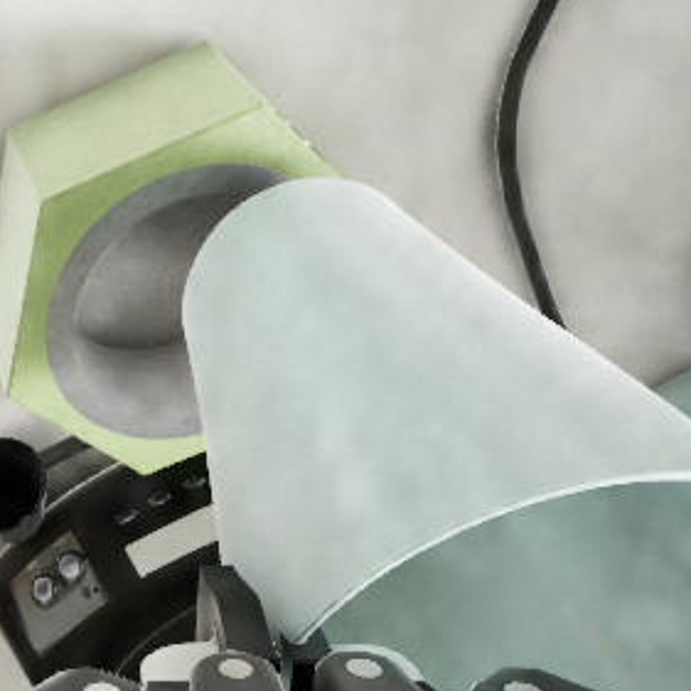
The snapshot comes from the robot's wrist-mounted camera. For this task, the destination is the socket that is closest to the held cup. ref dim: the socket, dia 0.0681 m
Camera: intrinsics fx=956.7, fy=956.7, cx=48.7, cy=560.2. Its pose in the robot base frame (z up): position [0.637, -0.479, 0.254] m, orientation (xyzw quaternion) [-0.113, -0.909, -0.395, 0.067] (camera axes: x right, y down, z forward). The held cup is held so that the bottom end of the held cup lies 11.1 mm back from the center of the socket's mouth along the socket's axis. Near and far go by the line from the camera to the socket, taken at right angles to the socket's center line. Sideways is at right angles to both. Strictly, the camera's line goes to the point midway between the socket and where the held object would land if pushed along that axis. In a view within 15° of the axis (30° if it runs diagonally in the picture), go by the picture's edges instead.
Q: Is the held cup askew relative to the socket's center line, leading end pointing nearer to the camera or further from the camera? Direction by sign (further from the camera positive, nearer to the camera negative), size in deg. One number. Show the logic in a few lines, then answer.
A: Leading end at [292, 285]
50 mm back along its center line: [359, 401]
If it were straight, that would be at [380, 402]
The difference has a component of 11.7 px nearer to the camera
At about 3.14 px/mm, that's 11.7 / 3.14 = 3.7 mm
Its back end leans asin(3.7 / 50) = 4° that way, so its leading end points further from the camera
So: 4
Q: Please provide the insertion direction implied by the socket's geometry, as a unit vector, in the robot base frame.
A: [0.00, 0.00, -1.00]
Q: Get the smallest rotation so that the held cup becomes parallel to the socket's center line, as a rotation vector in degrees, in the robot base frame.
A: [-2, -6, 0]
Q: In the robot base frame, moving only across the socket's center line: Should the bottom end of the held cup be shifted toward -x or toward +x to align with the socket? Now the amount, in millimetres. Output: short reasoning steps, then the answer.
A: Move to the right ≈ -24.2 mm, along [-0.89, -0.45, 0.00]
Move further from the camera ≈ -1.2 mm, along [-0.45, 0.89, 0.00]
x: -24.2 × -0.89 + -1.2 × -0.45 = 22.1 mm
So: +x, 22.1 mm
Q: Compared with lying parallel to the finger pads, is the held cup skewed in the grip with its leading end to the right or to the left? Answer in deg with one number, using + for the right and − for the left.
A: -7
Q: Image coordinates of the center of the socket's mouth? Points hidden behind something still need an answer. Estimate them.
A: [196, 317]
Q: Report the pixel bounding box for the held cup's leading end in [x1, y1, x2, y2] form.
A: [183, 175, 403, 378]
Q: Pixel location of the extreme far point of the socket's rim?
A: [251, 392]
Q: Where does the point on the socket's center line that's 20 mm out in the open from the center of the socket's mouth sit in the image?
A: [221, 358]
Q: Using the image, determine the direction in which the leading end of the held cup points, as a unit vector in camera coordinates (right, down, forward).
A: [-0.11, -0.70, 0.70]
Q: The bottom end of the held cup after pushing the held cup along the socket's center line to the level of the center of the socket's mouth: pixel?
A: [276, 263]
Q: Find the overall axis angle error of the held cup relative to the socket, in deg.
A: 6°
